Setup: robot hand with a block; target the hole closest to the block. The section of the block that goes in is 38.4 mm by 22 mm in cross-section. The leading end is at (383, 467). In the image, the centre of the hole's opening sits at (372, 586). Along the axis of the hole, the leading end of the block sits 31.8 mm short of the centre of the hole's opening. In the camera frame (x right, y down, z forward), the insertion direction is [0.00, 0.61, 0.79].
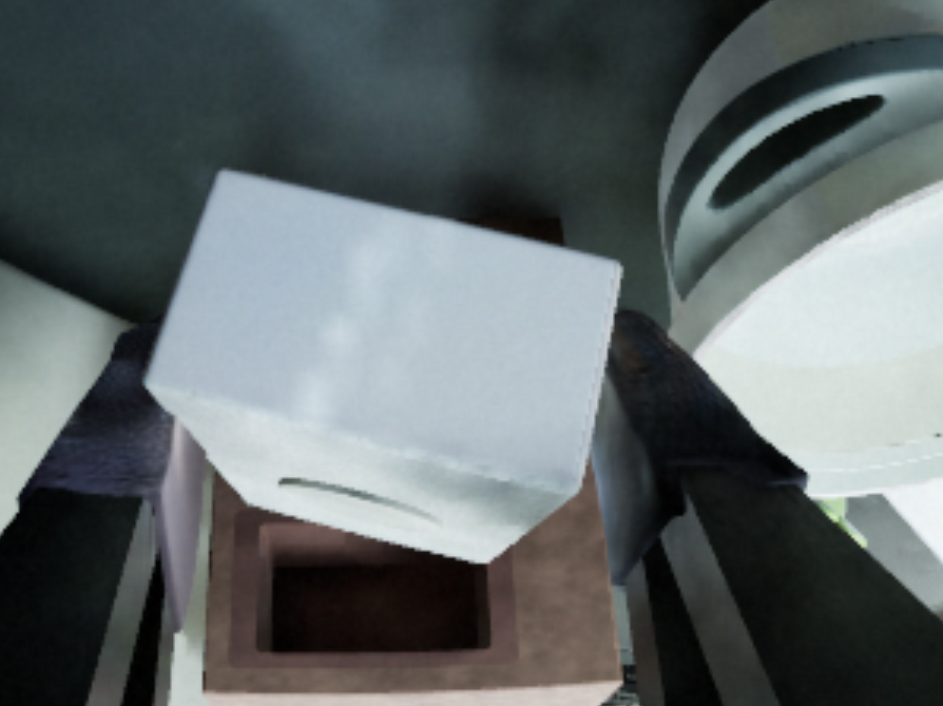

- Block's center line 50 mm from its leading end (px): (385, 385)
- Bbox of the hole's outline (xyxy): [255, 519, 492, 653]
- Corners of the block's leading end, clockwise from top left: (283, 370), (519, 429), (488, 566), (244, 503)
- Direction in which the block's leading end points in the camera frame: [-0.01, 0.39, 0.92]
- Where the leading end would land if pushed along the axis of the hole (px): (384, 538)
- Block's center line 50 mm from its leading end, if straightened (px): (381, 281)
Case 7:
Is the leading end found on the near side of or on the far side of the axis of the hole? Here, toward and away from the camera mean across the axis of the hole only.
Far side
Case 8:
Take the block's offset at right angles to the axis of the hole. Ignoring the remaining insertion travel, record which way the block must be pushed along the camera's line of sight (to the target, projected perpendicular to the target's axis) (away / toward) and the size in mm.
Toward, 9.2 mm
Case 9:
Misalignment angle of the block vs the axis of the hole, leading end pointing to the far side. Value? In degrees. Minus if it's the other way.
+14
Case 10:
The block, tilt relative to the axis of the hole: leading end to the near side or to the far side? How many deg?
Far side, 14 degrees
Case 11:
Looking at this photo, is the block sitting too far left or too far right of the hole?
It's sitting too far right.
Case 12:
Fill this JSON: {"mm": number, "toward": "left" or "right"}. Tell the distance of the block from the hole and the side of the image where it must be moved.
{"mm": 2.3, "toward": "left"}
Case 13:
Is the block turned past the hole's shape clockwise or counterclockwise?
clockwise
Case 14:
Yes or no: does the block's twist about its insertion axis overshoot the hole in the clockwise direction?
Yes
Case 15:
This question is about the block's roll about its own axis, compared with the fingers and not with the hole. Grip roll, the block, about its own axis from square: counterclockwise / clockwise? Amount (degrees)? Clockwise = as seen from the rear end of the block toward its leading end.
Clockwise, 15 degrees
